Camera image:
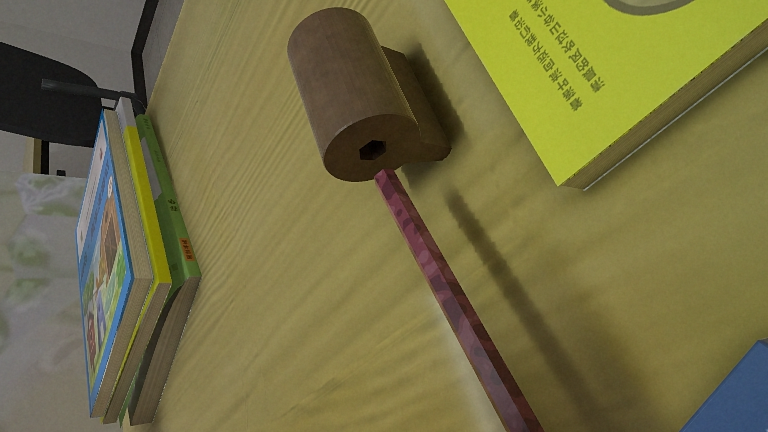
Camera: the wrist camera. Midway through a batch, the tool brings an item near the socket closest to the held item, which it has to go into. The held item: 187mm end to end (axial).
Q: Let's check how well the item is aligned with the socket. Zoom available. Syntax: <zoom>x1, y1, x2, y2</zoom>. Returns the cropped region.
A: <zoom>300, 80, 480, 260</zoom>
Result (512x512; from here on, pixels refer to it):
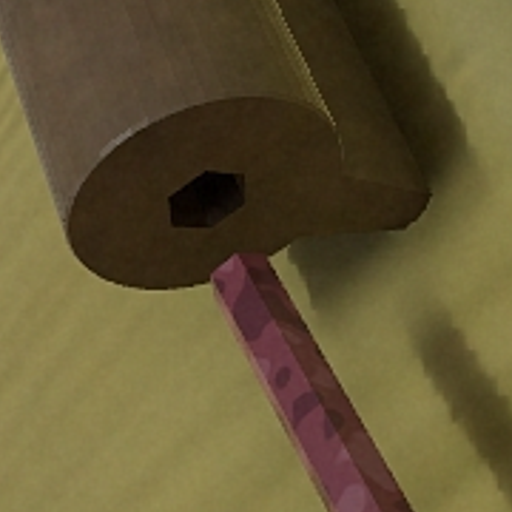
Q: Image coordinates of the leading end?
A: [239, 276]
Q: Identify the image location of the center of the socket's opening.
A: [207, 200]
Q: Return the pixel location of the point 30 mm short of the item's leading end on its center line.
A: [360, 493]
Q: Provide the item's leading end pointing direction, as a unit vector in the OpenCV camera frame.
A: [-0.37, -0.71, 0.59]
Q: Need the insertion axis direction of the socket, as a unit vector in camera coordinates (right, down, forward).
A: [-0.31, -0.82, 0.49]
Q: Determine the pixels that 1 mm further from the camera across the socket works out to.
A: 5.7
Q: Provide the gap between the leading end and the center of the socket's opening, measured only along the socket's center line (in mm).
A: 9 mm
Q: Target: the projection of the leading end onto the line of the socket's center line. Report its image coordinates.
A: [233, 264]
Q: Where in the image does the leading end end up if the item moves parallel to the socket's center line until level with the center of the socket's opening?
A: [214, 212]
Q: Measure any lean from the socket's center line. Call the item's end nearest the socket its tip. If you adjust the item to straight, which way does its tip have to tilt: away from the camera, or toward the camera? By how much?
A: Toward the camera, 7 degrees
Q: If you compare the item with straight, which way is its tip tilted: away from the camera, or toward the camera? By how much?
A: Away from the camera, 7 degrees
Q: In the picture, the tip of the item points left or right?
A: left
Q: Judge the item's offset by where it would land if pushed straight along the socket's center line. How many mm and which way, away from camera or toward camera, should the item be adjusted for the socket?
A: 2 mm toward the camera.
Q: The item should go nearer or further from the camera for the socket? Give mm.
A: Nearer, 2 mm.
